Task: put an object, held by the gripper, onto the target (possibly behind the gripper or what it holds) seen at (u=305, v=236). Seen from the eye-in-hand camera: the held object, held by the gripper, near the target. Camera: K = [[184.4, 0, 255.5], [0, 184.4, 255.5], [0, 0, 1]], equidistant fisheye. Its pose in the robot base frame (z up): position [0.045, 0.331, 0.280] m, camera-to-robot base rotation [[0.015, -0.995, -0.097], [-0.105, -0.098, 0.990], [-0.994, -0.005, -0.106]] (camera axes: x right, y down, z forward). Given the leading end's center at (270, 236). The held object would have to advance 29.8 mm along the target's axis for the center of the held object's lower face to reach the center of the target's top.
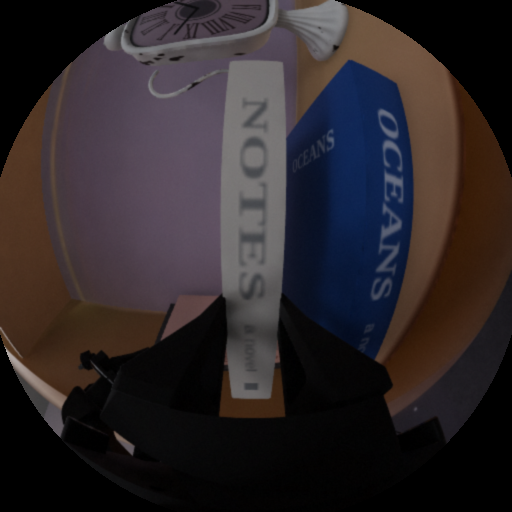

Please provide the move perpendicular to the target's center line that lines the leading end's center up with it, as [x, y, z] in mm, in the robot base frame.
[0.2, -14.4, 0.0]
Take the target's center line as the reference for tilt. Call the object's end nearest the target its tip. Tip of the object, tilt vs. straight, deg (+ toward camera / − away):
5.5°
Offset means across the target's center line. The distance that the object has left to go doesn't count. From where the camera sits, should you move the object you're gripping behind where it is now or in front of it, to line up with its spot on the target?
In front
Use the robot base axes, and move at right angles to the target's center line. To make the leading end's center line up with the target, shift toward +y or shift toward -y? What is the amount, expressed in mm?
Unclear from this view: probably between 18.0 mm -y and 8.0 mm -y. A closer look or another angle would help.
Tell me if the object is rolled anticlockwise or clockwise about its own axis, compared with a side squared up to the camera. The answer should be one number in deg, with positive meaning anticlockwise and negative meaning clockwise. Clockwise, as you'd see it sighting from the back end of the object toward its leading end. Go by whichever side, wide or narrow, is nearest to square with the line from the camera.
-6.9
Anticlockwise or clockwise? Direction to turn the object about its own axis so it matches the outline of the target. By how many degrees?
clockwise, 0.2°
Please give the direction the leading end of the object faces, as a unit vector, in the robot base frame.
[0.00, -0.10, -1.00]
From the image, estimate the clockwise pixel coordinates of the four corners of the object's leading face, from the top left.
(283, 61), (270, 398), (262, 305), (266, 147)
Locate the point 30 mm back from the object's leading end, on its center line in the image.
(237, 235)
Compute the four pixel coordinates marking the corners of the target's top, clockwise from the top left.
(349, 58), (315, 405), (277, 312), (285, 138)
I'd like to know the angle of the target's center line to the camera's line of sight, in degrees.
68.6°
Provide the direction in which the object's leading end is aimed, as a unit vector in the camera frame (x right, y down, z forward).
[1.00, 0.02, 0.01]
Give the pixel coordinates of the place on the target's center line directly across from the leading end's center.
(273, 235)
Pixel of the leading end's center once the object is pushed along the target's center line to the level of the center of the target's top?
(300, 237)
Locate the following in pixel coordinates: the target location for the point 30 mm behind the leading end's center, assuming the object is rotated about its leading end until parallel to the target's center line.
(237, 235)
